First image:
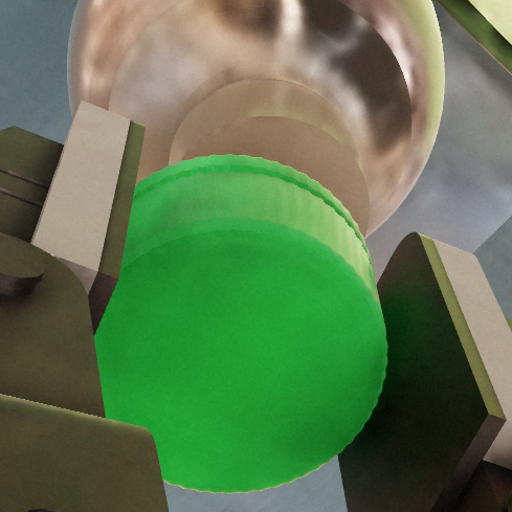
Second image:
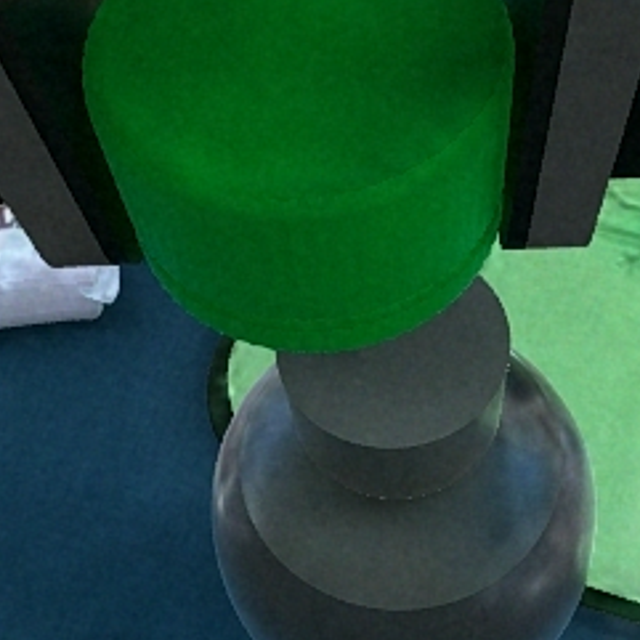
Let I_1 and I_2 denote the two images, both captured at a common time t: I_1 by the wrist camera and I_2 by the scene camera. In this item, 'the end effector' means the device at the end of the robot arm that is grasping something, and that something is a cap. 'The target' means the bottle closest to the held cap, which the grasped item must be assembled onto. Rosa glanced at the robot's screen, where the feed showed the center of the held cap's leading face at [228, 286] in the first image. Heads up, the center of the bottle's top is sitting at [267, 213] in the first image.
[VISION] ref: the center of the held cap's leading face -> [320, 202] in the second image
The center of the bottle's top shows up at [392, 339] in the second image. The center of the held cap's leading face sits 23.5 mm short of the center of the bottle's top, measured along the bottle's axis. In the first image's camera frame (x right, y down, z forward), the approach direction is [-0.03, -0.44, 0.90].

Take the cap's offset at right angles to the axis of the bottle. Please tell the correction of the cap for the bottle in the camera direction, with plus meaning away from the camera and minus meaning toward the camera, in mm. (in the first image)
+2.1 mm
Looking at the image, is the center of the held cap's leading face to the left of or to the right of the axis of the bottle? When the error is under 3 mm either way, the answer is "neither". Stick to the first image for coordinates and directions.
Left
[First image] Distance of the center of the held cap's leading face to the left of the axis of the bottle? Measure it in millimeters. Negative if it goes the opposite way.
+4.9
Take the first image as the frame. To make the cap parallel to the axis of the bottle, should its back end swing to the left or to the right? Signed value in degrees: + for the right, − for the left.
-1
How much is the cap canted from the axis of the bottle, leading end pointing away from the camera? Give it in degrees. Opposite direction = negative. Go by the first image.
+1
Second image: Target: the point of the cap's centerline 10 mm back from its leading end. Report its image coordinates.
[307, 113]
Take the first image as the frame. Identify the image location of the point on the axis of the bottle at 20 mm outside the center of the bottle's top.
[273, 287]
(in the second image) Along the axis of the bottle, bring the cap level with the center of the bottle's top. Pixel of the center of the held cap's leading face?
[343, 343]
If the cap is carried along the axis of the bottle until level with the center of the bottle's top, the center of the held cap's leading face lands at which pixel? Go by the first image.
[227, 199]
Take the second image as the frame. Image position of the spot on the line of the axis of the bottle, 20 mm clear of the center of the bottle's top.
[385, 223]
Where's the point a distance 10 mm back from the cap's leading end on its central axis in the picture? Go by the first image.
[230, 332]
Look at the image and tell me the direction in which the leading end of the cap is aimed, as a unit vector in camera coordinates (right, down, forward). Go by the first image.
[-0.05, -0.43, 0.90]
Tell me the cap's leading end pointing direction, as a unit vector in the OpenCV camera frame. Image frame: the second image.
[0.03, 0.43, 0.90]
